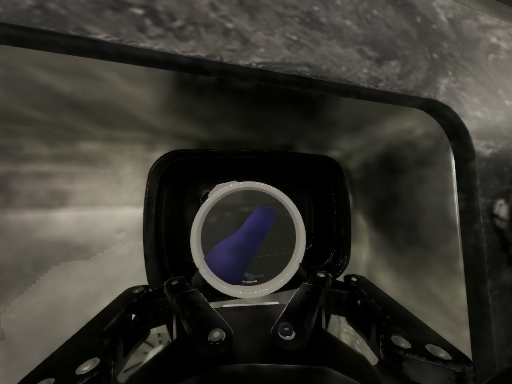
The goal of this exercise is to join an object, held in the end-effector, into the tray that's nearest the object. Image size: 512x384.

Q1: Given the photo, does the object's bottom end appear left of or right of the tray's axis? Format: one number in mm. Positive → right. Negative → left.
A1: -23.6
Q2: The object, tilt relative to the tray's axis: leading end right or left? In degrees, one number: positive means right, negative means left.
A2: 11
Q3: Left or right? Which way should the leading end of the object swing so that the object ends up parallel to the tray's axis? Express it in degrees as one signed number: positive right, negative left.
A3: -11
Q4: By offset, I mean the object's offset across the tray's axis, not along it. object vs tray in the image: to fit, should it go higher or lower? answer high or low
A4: high
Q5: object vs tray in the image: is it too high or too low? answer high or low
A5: low
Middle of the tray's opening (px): (262, 220)
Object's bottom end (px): (246, 239)
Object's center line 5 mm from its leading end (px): (246, 240)
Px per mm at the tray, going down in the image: 0.9
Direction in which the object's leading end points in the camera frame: [-0.04, 0.05, 1.00]
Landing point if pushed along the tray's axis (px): (241, 232)
